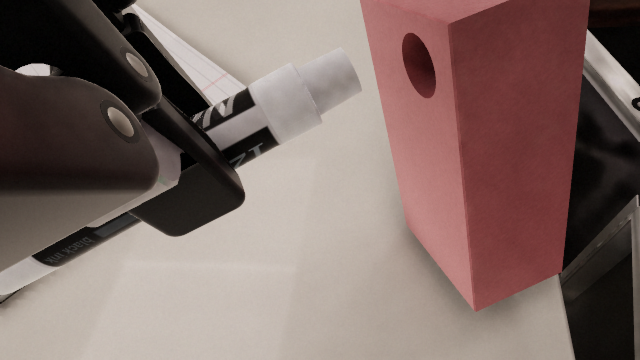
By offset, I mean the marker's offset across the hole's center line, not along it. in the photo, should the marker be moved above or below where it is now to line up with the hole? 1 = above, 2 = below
2

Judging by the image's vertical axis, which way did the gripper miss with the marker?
Up

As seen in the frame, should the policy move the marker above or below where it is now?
Below

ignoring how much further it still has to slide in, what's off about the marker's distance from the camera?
it's too close

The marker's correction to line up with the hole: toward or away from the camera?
Away

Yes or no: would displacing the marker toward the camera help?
No

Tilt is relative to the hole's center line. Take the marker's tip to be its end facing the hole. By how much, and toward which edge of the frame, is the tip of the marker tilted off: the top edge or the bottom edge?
6.5° toward the top edge

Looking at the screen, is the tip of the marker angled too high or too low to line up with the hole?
Too high

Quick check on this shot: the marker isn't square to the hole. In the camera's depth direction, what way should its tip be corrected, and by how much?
Away from the camera, 6.1°

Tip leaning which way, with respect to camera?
Toward the camera.

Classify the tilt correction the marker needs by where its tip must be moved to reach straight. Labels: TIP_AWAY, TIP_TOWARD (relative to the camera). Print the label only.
TIP_AWAY
